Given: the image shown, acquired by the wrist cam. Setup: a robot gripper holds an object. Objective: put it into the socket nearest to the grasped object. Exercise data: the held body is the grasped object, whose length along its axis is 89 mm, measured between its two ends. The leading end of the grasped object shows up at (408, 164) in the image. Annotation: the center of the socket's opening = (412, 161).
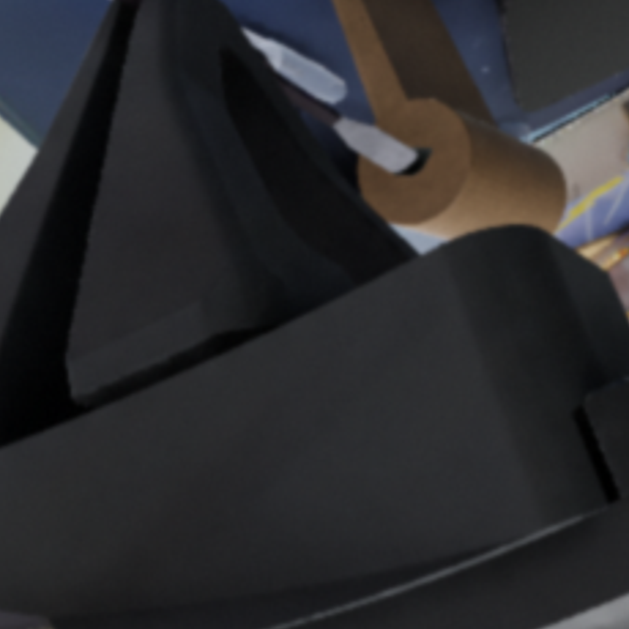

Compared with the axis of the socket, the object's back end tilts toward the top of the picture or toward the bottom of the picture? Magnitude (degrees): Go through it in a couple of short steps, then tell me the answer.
Leading end at (408, 164)
30 mm back along its center line: (319, 109)
If it were straight, that would be at (314, 128)
The difference has a component of 19.0 px toward the top of the picture
At about 5.93 px/mm, that's 19.0 / 5.93 = 3.2 mm
Its back end leans asin(3.2 / 30) = 6° that way, so its leading end points toward the bottom of the picture
=> 6° up
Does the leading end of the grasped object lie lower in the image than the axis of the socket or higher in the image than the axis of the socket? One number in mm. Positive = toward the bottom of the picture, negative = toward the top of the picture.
0.9
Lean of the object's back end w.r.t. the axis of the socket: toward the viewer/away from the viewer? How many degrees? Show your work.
Leading end at (408, 164)
30 mm back along its center line: (319, 109)
If it were straight, that would be at (314, 128)
The difference has a component of 3.4 px away from the viewer
At about 4.69 px/mm, that's 3.4 / 4.69 = 0.7 mm
Its back end leans asin(0.7 / 30) = 1° that way, so its leading end points toward the viewer
=> 1° away
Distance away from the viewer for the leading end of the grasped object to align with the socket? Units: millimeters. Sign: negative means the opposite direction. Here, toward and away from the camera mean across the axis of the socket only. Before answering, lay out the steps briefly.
Leading end at (408, 164), socket at (412, 161)
Gap along the axis ≈ 9.5 mm
Pushed straight in, it lands at (433, 174)
Its miss has a component of 24.2 px toward the viewer
Scale that way ≈ 4.29 px/mm
Offset = 24.2 / 4.29 = 5.6 mm
=> 5.6
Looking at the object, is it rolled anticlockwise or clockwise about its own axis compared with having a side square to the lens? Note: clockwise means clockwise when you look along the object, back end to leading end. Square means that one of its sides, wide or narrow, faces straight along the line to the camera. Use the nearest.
Clockwise
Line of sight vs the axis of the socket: 34°
